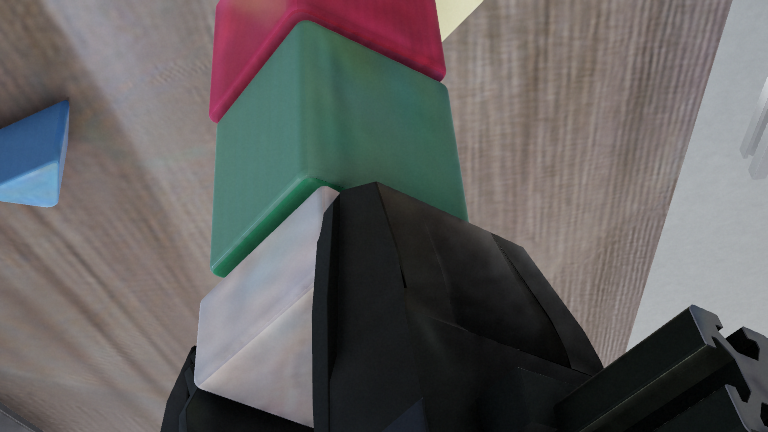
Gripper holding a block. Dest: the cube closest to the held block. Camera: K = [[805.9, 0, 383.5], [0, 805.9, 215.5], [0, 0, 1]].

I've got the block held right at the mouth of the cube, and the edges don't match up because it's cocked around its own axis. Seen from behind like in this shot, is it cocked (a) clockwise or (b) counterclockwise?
a
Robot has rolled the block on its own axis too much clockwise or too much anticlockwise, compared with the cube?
clockwise
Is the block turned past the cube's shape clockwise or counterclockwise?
clockwise
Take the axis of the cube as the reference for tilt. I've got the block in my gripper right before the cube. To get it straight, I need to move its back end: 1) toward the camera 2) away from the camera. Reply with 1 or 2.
2
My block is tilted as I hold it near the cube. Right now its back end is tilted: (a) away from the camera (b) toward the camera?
b
